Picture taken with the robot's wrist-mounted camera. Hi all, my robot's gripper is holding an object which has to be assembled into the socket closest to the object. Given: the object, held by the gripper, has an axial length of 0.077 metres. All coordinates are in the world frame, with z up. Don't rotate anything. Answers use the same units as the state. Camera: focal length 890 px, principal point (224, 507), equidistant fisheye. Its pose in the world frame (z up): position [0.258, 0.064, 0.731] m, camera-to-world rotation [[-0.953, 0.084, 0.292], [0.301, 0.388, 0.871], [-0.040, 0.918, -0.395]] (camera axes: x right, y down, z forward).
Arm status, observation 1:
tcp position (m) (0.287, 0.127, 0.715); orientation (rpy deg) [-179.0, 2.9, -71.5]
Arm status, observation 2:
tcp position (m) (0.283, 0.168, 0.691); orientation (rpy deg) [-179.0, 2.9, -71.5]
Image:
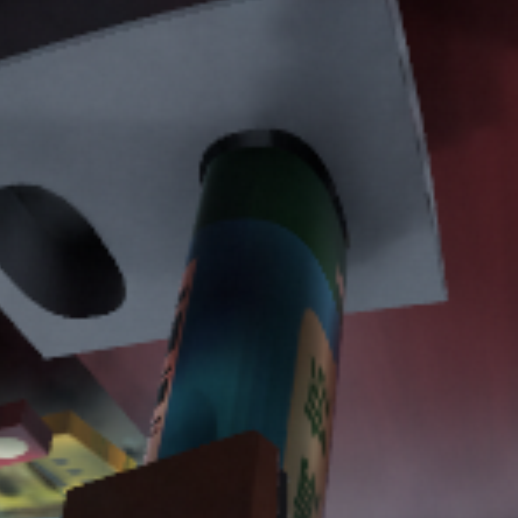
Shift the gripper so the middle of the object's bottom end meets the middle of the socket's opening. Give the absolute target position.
(0.283, 0.168, 0.687)
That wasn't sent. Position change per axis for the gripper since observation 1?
(-0.004, 0.041, -0.024)
